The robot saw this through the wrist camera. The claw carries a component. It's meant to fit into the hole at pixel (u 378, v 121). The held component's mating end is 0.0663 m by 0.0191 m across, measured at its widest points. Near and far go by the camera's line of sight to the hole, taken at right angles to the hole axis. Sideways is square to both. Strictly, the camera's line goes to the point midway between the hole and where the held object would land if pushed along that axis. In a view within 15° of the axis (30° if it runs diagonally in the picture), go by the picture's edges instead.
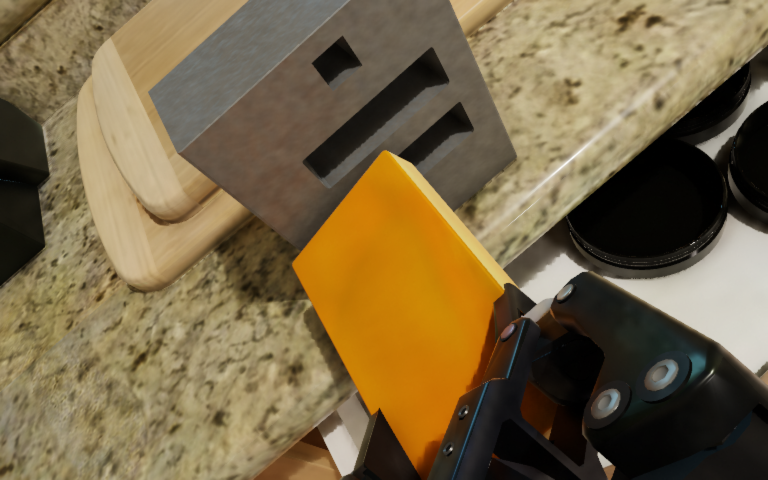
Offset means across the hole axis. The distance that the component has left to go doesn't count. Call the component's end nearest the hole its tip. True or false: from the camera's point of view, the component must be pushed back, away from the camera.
False
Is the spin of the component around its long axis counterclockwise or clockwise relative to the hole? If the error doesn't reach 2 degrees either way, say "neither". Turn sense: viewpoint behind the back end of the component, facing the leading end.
counterclockwise
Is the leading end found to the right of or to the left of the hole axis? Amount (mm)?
34.4 mm left
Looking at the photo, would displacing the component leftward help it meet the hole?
No
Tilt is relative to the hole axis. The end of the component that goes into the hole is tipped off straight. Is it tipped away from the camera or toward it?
toward
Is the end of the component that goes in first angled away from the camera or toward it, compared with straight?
toward
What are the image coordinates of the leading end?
(349, 213)
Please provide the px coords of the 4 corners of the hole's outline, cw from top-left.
(301, 161), (432, 45), (450, 82), (328, 189)
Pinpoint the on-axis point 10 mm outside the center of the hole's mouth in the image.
(390, 132)
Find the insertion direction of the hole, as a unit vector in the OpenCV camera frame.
[-0.48, -0.59, 0.64]
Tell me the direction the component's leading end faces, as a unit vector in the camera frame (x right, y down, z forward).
[-0.49, -0.68, 0.55]
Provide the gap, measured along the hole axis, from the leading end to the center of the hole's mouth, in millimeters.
7.5
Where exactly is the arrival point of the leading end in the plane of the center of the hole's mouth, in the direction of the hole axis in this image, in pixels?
(342, 203)
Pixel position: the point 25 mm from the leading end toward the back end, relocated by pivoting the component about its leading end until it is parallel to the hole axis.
(377, 248)
